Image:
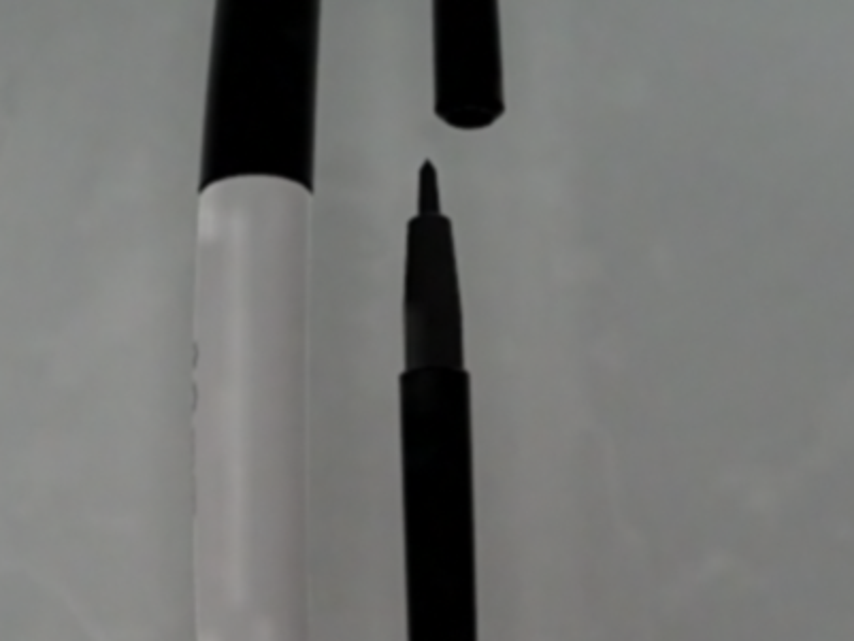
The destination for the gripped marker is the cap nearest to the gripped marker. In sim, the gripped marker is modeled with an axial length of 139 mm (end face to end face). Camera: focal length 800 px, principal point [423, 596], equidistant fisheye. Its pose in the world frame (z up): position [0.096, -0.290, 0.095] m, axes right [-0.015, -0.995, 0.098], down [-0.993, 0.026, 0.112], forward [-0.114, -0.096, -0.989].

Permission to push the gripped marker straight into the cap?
No. Move the gripped marker 6.2 mm to the right. Then slide it straight in.
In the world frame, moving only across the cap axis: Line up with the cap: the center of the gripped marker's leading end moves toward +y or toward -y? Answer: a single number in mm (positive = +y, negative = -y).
-6.2
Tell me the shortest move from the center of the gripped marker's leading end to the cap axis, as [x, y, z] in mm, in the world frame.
[0.0, -6.2, 0.1]
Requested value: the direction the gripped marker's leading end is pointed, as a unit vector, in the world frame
[1.00, 0.02, 0.01]
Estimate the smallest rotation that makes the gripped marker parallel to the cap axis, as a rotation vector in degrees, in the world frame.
[0, 1, -1]
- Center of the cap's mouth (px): [469, 118]
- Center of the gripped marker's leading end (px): [427, 158]
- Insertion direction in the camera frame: [-0.01, -0.99, -0.11]
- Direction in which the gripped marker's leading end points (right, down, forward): [-0.03, -0.99, -0.12]
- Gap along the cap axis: 6.9 mm
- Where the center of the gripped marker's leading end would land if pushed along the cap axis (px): [426, 116]
